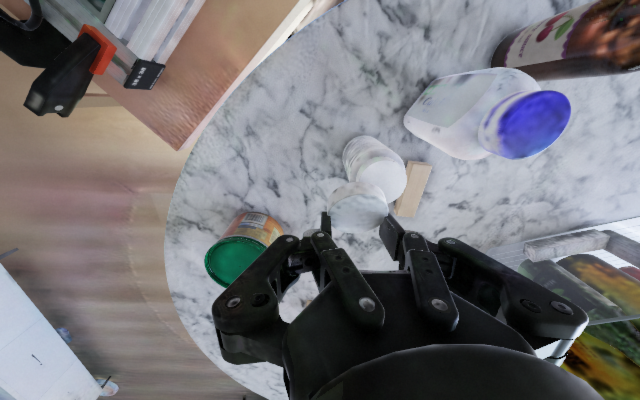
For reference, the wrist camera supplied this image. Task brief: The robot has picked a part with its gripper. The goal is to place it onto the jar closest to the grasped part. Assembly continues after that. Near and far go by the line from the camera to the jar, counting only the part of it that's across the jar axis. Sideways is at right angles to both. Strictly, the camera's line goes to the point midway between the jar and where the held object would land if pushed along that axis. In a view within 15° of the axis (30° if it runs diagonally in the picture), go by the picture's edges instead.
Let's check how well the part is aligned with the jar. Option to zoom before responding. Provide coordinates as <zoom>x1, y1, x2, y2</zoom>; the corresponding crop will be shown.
<zoom>270, 100, 450, 280</zoom>
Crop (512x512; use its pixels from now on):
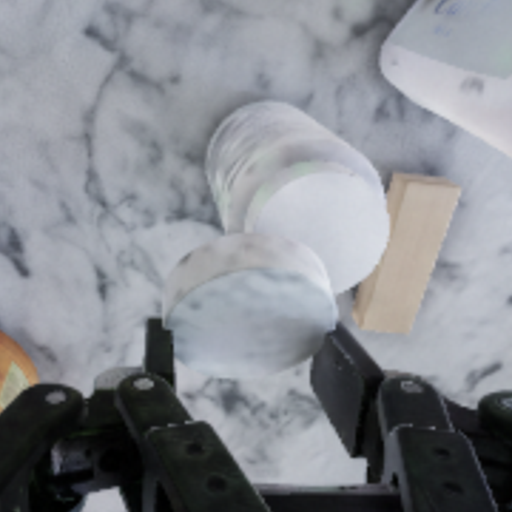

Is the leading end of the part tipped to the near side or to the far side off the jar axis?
Near side
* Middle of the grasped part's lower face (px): [243, 294]
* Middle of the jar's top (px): [319, 238]
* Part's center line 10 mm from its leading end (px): [247, 319]
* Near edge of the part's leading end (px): [206, 240]
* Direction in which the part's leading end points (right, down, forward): [0.00, -0.70, 0.72]
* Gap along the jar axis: 14 mm
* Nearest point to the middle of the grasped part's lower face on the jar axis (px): [333, 256]
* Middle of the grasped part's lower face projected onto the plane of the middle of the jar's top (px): [236, 273]
